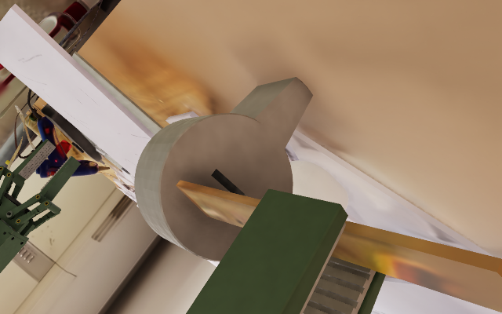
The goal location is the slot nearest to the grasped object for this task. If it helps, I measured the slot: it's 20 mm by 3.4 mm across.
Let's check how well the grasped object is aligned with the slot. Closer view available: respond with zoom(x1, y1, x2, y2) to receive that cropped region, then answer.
zoom(60, 60, 310, 310)
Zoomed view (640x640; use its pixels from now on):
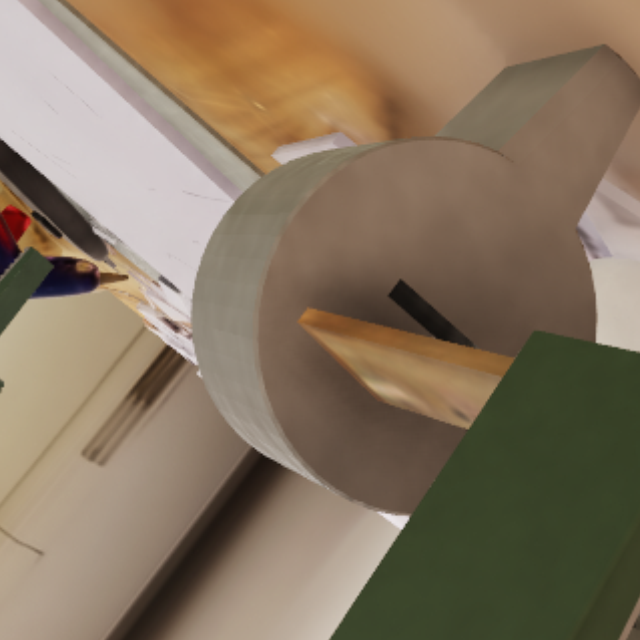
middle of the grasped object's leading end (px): (341, 354)
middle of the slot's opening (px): (439, 327)
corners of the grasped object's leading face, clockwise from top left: (307, 307), (382, 384), (373, 399), (297, 322)
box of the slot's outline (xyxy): [387, 278, 488, 373]
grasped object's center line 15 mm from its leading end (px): (414, 375)
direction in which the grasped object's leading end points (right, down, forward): [-0.72, -0.12, 0.69]
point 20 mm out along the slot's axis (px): (500, 337)
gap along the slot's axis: 13 mm
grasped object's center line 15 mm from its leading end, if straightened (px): (384, 365)
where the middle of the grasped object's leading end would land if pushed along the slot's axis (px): (310, 346)
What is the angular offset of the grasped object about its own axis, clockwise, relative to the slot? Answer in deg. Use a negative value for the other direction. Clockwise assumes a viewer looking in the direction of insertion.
1
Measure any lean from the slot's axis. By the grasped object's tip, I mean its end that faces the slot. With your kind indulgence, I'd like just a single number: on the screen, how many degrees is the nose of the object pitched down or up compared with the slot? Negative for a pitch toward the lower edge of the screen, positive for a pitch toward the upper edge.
+2°
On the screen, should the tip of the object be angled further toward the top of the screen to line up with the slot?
No
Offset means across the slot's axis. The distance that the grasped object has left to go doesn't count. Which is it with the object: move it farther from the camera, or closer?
Move it farther from the camera, 20 mm.
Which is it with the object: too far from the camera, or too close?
Too close to the camera, 20 mm.
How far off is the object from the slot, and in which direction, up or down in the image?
7 mm down
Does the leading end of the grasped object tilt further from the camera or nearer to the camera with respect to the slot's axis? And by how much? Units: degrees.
nearer, 19°
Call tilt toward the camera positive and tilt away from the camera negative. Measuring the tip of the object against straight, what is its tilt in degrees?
+19°
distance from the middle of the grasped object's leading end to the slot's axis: 21 mm
